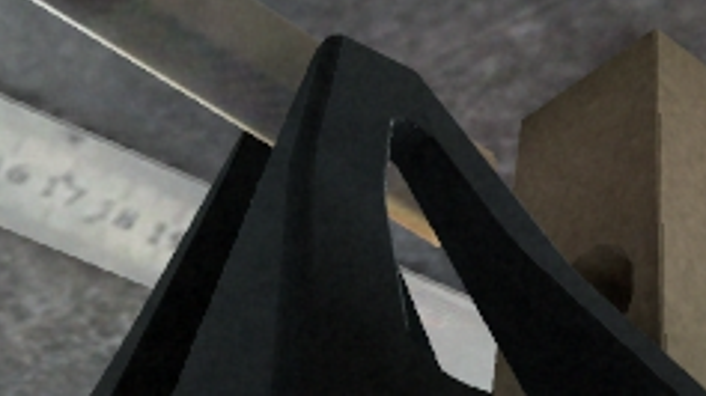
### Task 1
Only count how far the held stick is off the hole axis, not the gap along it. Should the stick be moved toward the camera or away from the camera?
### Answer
toward the camera
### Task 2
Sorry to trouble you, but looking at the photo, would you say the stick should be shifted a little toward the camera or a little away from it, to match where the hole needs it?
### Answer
toward
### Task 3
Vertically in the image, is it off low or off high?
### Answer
High
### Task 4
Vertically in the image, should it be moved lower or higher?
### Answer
Lower
